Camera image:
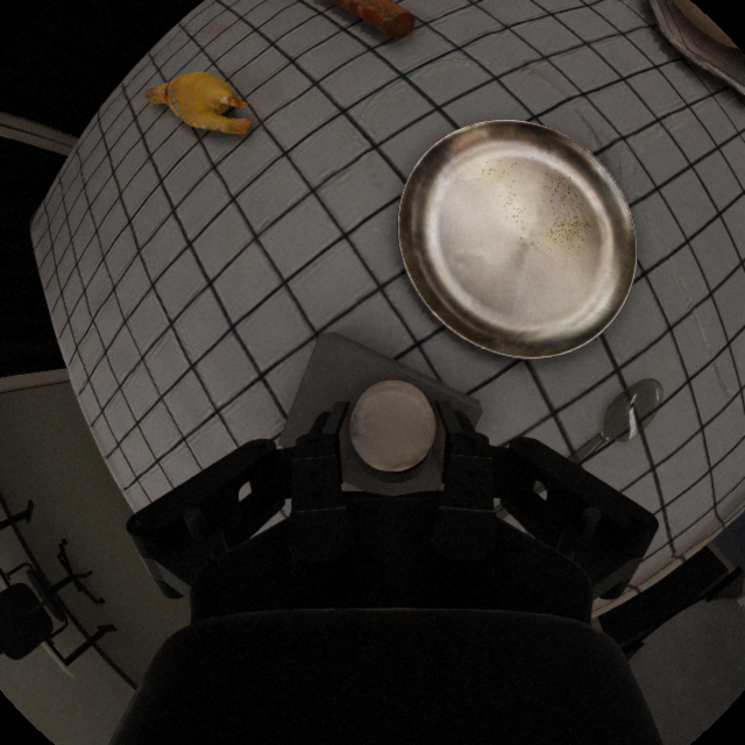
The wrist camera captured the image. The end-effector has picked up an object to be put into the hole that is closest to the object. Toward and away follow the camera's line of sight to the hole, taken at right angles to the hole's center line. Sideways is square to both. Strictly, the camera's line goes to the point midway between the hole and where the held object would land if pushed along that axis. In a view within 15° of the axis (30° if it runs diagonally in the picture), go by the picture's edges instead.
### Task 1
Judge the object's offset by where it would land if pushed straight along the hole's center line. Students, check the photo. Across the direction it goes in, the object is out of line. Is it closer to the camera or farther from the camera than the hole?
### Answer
Closer

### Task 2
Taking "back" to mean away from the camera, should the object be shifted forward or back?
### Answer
back

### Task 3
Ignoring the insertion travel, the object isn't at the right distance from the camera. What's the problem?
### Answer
It's too close to the camera.

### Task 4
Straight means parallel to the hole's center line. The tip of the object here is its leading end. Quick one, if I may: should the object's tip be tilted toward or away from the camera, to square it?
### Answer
Toward

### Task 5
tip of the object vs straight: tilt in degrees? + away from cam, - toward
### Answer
+5.2°

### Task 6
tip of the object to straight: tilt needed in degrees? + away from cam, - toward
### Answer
-5.2°

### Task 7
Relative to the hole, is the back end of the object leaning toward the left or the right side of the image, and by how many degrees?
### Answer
Toward the right side, 7.7 degrees
